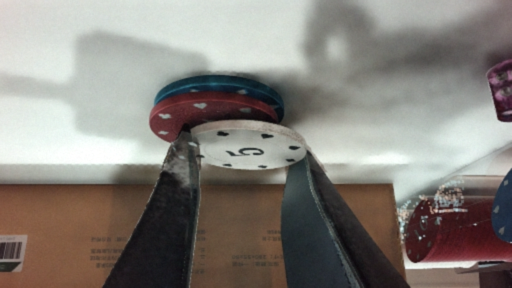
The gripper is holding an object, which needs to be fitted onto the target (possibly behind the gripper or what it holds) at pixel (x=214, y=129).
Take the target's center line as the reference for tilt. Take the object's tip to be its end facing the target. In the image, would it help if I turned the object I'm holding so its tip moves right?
No

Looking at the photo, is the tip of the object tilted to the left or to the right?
To the right.

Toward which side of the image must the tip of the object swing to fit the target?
Left

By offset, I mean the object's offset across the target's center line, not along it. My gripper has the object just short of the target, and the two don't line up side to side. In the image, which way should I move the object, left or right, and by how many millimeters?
Left, 9.6 mm

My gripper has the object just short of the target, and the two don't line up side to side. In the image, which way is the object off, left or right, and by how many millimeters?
Right, 9.6 mm

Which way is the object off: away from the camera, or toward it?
away

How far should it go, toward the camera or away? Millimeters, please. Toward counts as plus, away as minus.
+6.3 mm

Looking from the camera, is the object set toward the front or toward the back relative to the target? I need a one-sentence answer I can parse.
It is set toward the back.
